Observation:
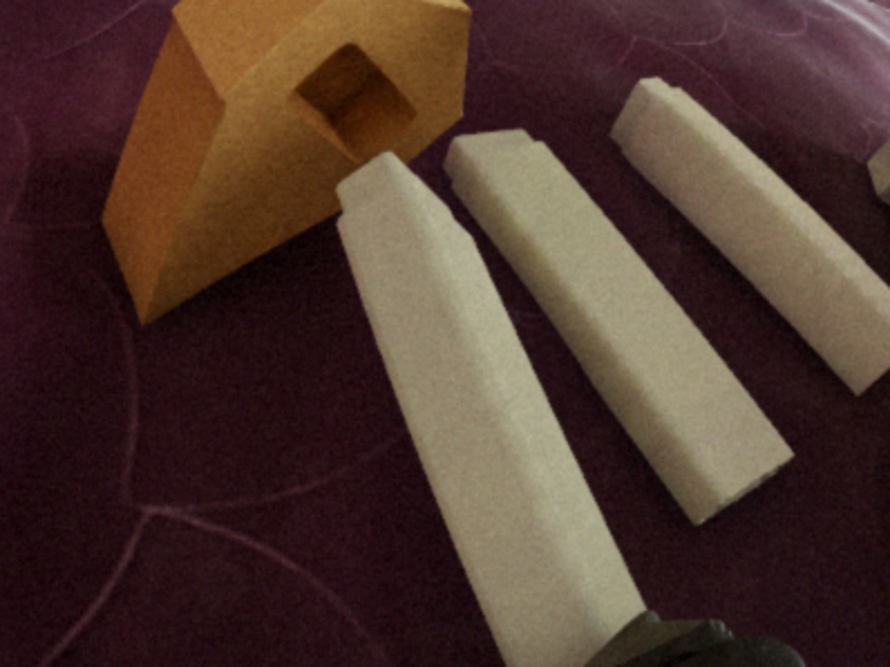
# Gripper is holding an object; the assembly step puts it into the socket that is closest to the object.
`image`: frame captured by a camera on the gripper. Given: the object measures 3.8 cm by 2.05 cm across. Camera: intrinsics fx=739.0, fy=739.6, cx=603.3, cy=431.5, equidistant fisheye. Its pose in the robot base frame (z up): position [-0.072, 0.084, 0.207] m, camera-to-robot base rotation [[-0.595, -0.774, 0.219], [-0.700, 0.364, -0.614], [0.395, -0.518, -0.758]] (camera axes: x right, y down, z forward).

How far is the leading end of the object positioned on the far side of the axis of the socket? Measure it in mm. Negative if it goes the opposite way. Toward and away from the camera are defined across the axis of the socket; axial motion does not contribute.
9.9

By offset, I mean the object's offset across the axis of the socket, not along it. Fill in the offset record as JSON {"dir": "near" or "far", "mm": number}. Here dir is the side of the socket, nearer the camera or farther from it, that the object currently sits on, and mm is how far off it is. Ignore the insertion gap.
{"dir": "far", "mm": 9.9}

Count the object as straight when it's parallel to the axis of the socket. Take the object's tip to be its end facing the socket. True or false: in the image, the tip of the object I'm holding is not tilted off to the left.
True

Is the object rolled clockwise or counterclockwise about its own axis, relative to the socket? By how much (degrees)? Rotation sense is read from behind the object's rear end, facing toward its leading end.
0°

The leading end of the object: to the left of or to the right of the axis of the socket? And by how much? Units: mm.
6.0 mm left

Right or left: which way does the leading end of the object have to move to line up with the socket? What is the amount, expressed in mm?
6.0 mm right

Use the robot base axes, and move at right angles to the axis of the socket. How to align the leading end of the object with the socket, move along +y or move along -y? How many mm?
1.4 mm +y

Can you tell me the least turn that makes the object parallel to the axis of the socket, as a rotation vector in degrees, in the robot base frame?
[0, 3, 11]

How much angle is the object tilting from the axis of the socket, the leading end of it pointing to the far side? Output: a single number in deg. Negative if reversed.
5

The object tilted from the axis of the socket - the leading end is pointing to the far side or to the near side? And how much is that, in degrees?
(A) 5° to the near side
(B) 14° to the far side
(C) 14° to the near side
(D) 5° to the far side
D

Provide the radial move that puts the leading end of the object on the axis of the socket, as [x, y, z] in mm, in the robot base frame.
[0.0, 1.4, 11.5]
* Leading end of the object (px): (396, 200)
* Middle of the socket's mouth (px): (355, 107)
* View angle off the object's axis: 50°
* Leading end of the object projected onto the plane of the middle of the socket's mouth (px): (352, 141)
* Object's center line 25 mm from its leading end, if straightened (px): (446, 268)
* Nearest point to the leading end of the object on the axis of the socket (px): (401, 166)
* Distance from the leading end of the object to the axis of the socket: 11.5 mm
